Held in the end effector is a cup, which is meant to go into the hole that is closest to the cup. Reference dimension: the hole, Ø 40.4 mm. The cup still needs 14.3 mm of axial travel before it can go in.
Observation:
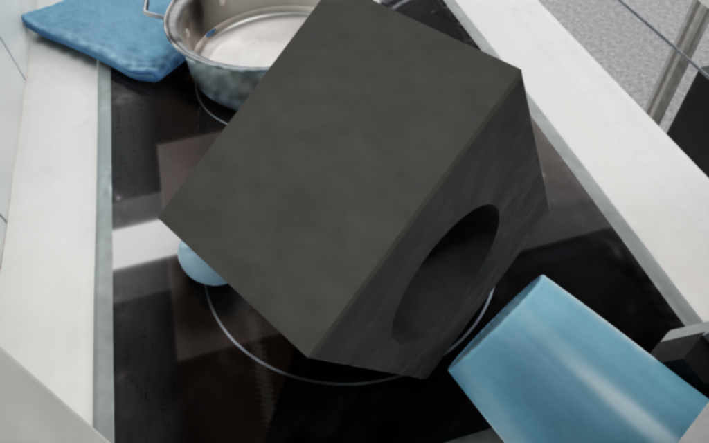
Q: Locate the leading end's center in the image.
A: (494, 322)

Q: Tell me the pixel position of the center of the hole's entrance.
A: (448, 276)

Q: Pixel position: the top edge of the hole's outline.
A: (497, 208)

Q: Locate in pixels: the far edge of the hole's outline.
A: (465, 290)

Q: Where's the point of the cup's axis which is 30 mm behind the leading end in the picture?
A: (594, 419)

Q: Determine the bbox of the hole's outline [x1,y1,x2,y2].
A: [391, 204, 499, 344]

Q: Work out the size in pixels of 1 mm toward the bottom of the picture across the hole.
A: 4.2

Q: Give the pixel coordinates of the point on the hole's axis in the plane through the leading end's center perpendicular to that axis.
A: (497, 311)

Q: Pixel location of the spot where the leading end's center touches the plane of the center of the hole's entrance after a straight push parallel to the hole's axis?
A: (446, 287)

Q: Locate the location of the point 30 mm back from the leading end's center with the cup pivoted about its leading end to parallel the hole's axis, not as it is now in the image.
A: (612, 407)

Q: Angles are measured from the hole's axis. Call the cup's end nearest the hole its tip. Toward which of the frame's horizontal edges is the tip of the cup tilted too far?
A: Toward the top edge

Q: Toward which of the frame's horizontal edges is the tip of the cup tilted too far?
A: Toward the top edge

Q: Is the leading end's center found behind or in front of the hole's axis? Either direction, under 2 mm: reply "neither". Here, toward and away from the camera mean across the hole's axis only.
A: Behind

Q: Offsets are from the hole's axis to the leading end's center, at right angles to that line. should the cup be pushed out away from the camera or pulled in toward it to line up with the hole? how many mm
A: pulled in toward the camera, 4.0 mm

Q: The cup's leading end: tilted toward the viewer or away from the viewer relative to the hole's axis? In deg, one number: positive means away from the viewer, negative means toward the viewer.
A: -14
